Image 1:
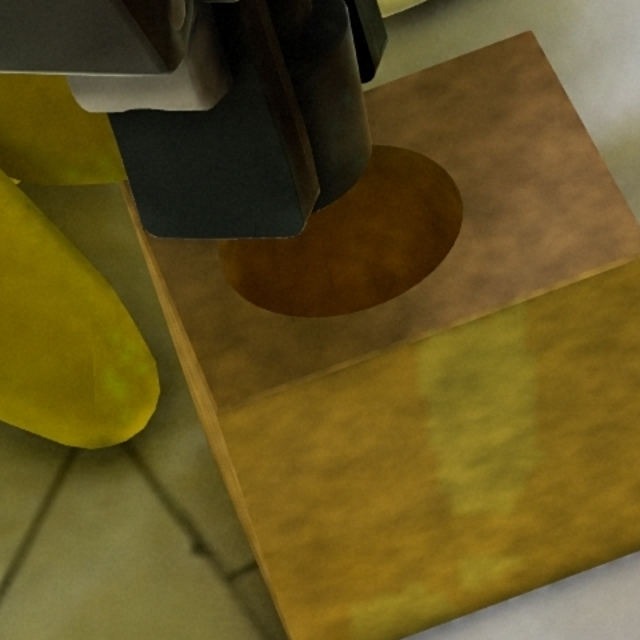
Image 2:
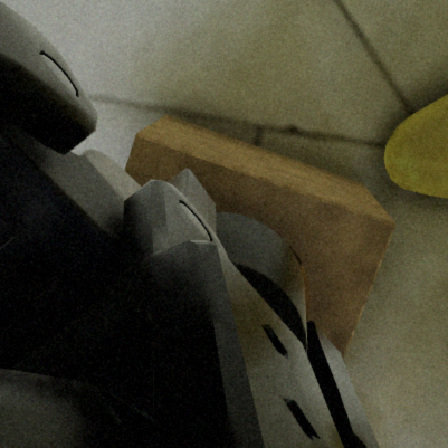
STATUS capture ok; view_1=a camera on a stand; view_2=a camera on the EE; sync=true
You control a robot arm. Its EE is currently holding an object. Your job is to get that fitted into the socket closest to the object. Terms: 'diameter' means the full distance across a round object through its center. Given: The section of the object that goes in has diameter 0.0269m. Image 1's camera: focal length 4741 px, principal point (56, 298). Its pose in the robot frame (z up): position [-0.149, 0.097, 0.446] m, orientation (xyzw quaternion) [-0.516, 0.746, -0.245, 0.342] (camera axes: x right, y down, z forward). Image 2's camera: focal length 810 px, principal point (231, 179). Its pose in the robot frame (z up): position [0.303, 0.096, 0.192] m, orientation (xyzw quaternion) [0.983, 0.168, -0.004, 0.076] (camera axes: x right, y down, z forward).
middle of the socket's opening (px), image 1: (339, 229)
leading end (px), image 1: (267, 160)
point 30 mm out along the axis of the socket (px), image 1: (287, 53)
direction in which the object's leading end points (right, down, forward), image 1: [0.18, 0.75, 0.63]
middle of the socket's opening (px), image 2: (221, 300)
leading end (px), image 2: (221, 290)
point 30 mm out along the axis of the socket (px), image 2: (212, 360)
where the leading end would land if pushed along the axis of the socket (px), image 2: (225, 265)
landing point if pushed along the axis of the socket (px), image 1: (296, 254)
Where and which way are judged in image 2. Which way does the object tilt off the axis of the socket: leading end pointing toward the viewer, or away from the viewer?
toward
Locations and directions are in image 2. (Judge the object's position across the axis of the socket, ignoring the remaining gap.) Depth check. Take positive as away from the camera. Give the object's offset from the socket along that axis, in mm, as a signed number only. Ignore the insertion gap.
-6.6
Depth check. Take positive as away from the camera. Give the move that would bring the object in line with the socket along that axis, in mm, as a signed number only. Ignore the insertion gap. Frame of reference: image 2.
+6.6
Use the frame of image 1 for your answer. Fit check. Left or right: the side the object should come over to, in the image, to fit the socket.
Right
